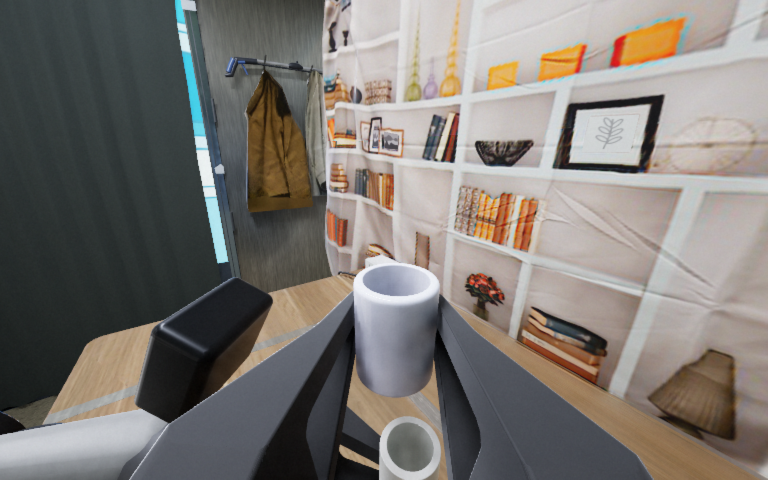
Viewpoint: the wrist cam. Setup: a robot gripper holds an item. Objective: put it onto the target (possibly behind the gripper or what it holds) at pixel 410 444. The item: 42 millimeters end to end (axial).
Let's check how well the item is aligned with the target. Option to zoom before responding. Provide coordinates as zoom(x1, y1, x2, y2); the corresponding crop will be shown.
zoom(230, 120, 590, 480)
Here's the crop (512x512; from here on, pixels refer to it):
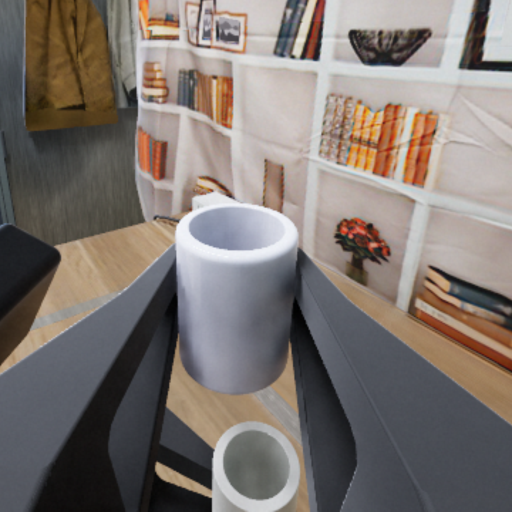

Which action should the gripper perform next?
Move the item 8 mm right and 12 mm to the near side. Then slide it straight on.

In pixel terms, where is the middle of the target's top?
(256, 461)

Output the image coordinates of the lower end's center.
(233, 349)

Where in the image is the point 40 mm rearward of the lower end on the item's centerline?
(236, 232)

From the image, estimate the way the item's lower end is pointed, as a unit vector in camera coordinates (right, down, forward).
[-0.01, 0.95, 0.31]

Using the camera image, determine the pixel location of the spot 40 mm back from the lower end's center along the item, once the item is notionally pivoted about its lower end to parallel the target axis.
(236, 231)

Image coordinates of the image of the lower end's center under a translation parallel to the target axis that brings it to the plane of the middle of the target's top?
(231, 420)
